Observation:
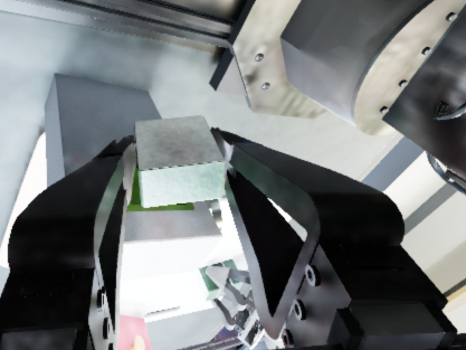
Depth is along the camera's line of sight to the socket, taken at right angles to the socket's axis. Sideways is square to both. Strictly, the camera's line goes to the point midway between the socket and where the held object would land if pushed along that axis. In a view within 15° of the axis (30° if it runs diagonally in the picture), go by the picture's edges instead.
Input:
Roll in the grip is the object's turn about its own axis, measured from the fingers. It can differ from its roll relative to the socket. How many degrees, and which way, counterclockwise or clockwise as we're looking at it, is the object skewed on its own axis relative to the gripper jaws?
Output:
3 degrees counterclockwise
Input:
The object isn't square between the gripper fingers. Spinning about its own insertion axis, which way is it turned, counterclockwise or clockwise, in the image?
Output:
counterclockwise
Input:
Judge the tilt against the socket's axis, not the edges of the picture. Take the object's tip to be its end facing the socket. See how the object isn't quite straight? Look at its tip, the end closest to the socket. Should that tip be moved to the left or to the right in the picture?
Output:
Left
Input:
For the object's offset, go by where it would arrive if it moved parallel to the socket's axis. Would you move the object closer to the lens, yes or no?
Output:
No
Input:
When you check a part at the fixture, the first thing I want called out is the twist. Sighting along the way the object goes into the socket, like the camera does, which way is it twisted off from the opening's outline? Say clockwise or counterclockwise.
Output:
clockwise
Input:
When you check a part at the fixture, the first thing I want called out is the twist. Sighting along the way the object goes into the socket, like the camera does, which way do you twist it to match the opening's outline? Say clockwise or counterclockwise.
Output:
counterclockwise
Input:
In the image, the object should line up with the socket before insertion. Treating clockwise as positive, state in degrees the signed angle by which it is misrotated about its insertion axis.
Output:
+14°
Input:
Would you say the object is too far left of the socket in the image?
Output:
No
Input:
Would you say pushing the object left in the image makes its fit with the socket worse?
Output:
No
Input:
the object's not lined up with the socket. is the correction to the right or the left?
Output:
to the left
